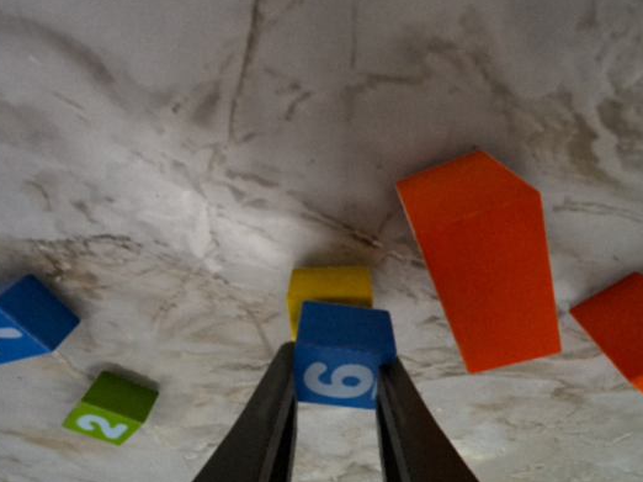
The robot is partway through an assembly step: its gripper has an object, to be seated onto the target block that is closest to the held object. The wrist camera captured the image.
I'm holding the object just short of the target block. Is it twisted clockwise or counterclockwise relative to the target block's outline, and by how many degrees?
Clockwise, 11 degrees.
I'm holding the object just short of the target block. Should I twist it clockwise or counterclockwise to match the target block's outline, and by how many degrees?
Counterclockwise, 11 degrees.
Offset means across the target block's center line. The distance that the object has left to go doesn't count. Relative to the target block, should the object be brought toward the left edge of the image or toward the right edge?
It should be brought toward the left edge.
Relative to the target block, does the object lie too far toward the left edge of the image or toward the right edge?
It lies too far toward the right edge.
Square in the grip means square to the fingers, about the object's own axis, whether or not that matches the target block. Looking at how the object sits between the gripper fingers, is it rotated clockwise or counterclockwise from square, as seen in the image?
Clockwise
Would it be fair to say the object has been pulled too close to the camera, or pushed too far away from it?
pulled
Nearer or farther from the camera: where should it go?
farther
